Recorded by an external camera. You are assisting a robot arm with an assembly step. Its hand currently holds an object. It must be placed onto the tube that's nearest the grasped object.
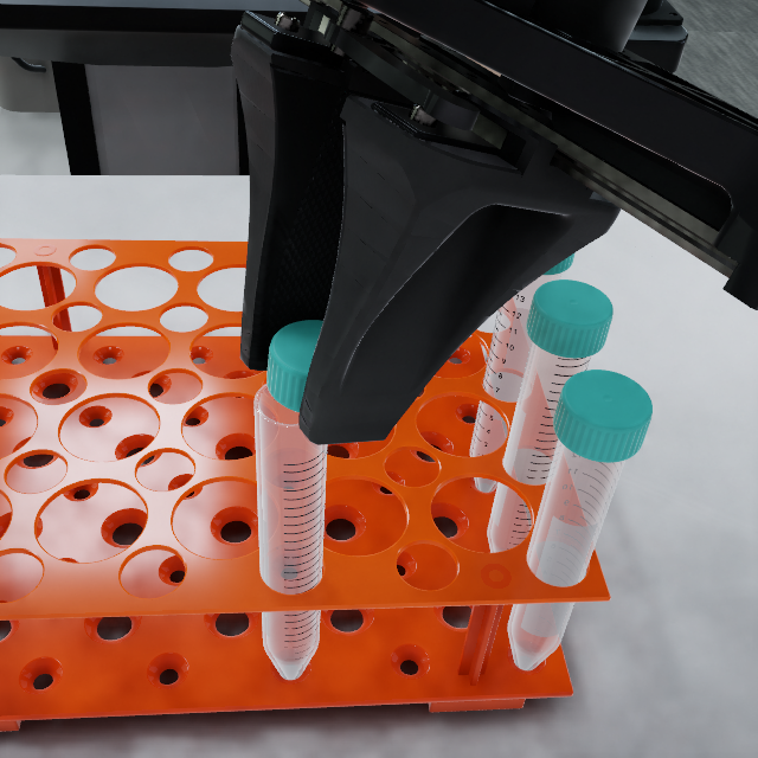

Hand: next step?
Swing the object's top 3° left and 2° closer to the camera, pivoting on its lower end. Shift the object 5.0 mm left and 3.2 mm closer to the camera. Then slide it straight on.
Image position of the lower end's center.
[314, 384]
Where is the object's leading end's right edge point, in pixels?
[362, 387]
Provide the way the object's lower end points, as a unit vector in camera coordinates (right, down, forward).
[-0.13, 0.77, 0.62]
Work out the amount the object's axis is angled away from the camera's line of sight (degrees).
50°
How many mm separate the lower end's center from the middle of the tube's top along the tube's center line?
2.4 mm
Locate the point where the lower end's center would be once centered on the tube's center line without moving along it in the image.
[291, 393]
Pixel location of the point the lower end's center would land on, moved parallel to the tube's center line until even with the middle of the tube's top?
[314, 392]
